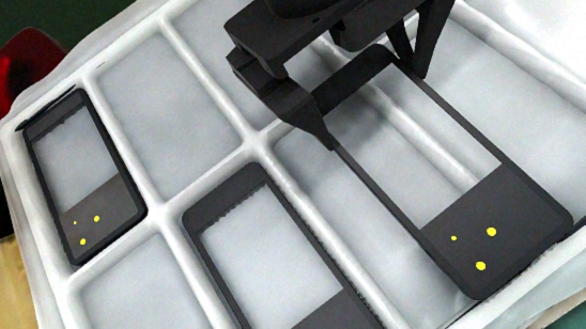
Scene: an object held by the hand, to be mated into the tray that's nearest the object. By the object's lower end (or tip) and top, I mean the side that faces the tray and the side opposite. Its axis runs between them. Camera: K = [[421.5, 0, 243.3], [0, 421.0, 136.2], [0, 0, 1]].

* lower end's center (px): [419, 159]
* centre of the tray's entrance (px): [380, 189]
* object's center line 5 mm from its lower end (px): [420, 157]
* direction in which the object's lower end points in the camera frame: [0.22, 0.31, 0.92]
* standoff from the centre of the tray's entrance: 12.5 mm
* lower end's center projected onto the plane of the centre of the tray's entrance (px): [418, 166]
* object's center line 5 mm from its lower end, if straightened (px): [420, 156]

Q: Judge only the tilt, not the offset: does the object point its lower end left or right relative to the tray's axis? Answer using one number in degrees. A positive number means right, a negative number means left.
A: -5

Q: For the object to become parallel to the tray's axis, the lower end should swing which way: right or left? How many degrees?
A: right, 5°

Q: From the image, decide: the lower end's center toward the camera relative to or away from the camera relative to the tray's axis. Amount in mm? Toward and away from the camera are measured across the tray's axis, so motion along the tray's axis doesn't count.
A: away, 19.1 mm

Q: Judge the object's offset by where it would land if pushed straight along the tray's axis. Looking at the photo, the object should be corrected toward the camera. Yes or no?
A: Yes

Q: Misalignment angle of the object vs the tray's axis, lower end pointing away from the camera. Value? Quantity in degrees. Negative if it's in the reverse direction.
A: 5

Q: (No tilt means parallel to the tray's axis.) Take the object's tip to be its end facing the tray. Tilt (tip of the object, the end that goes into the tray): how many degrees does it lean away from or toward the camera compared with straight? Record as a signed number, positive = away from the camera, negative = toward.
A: 5°

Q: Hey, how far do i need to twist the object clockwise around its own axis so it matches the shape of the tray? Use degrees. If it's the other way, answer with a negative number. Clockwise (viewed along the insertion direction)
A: 1

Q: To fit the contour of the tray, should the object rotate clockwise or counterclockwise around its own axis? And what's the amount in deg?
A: clockwise, 1°
